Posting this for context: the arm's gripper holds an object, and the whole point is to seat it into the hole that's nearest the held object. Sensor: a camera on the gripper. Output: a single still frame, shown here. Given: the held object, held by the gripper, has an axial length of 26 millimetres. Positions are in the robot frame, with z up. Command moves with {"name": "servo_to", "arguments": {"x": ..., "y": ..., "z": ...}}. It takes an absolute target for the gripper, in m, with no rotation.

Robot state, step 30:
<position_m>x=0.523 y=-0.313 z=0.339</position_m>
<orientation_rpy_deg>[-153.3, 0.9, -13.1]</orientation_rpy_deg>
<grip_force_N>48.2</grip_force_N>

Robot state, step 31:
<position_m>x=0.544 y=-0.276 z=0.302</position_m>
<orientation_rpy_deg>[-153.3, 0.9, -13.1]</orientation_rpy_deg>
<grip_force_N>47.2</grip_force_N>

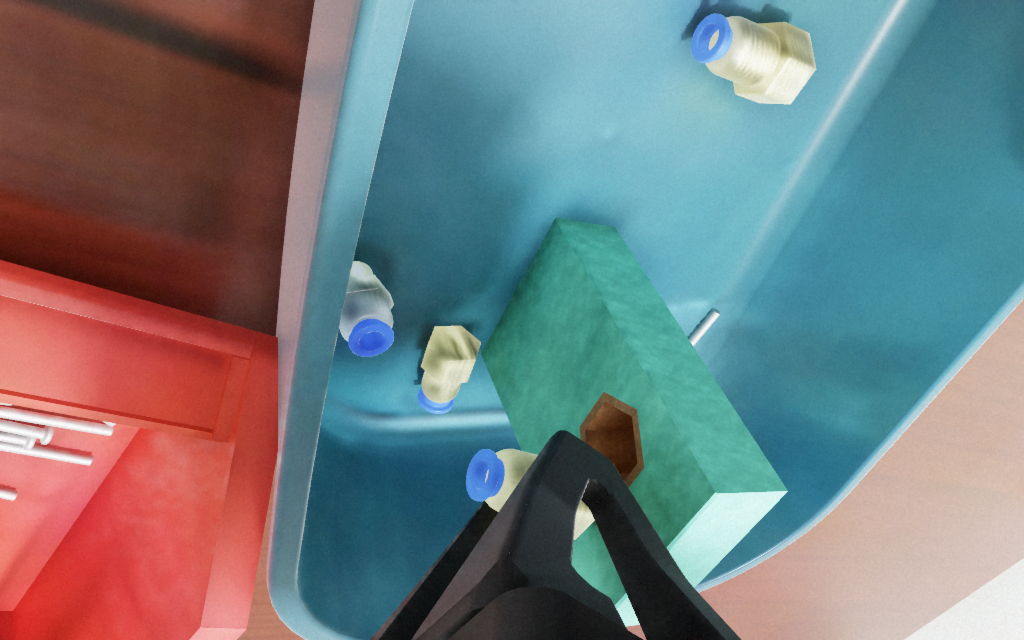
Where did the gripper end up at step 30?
x=0.523 y=-0.313 z=0.339
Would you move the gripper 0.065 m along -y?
{"name": "servo_to", "arguments": {"x": 0.544, "y": -0.341, "z": 0.302}}
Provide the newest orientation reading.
[-153.3, 0.9, -13.1]
